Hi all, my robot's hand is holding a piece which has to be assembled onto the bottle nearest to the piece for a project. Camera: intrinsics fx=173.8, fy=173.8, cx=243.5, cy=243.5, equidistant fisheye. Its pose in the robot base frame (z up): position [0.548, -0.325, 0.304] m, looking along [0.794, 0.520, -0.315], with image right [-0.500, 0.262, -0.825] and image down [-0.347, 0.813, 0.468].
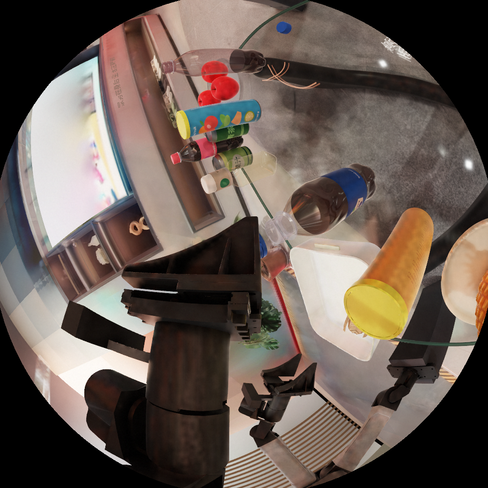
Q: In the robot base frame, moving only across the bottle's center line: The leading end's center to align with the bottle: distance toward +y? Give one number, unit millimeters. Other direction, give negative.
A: 0
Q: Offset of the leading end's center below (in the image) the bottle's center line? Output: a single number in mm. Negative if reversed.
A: 0
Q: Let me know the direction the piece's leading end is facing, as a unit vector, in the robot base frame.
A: [-0.01, 0.01, -1.00]
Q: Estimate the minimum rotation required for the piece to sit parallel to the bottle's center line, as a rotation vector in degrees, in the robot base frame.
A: [0, -1, 0]
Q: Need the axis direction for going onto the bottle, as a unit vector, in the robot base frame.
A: [0.00, 0.00, -1.00]
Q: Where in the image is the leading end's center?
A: (257, 242)
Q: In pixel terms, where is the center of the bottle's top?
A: (272, 233)
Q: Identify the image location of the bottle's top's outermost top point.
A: (265, 222)
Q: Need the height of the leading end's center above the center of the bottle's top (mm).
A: 19 mm
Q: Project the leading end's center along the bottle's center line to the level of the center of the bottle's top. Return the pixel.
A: (272, 233)
